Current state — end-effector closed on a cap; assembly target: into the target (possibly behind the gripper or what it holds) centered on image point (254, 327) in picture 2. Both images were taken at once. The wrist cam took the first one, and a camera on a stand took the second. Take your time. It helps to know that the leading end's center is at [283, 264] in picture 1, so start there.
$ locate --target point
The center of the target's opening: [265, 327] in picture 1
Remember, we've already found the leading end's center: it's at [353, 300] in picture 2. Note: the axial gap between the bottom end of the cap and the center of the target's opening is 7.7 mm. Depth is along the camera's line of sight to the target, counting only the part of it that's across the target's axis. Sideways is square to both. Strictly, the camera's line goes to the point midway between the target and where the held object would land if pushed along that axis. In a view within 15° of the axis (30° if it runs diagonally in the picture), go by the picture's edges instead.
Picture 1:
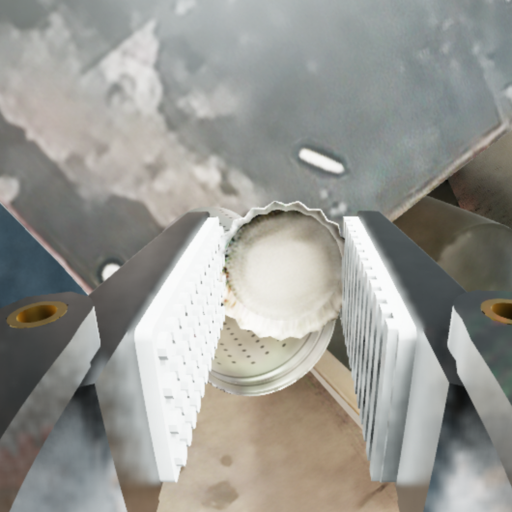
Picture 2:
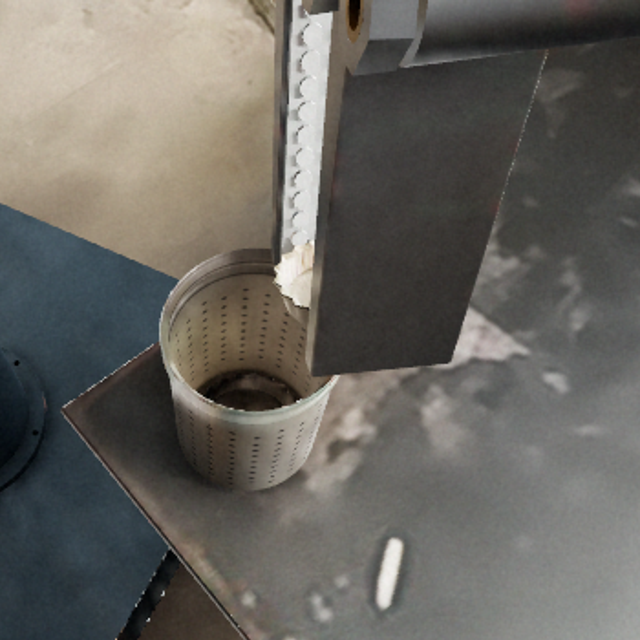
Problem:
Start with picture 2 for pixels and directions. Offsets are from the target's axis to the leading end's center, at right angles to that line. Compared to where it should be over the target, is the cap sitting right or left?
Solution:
right
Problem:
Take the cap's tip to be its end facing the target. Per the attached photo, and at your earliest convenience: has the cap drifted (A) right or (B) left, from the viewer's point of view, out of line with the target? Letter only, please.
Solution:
A
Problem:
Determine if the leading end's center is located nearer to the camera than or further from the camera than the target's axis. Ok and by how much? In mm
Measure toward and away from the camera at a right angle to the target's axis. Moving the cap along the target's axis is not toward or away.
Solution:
Further, 4.6 mm
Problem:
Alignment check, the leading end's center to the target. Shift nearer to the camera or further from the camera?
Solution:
Nearer
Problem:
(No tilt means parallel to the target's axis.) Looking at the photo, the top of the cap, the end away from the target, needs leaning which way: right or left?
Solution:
right
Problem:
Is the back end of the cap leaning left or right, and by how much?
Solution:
Left, 7°
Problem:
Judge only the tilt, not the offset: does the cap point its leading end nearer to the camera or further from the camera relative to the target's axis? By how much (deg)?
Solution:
Nearer, 23°
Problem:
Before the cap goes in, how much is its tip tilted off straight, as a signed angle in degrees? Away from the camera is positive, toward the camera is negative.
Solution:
-23°
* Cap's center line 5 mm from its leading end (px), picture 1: [282, 273]
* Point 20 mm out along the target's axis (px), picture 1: [301, 368]
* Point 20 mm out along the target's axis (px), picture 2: [259, 269]
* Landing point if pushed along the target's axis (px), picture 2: [346, 321]
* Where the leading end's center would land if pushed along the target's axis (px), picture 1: [269, 253]
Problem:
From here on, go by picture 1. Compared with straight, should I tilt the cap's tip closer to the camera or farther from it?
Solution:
Closer to the camera.
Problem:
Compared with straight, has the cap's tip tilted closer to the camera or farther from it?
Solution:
Farther from the camera.
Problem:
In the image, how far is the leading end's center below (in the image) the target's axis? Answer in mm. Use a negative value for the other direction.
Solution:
-12.6
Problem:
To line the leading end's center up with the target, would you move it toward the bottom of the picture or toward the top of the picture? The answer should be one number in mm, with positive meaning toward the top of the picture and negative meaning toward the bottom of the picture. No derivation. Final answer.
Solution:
-12.6
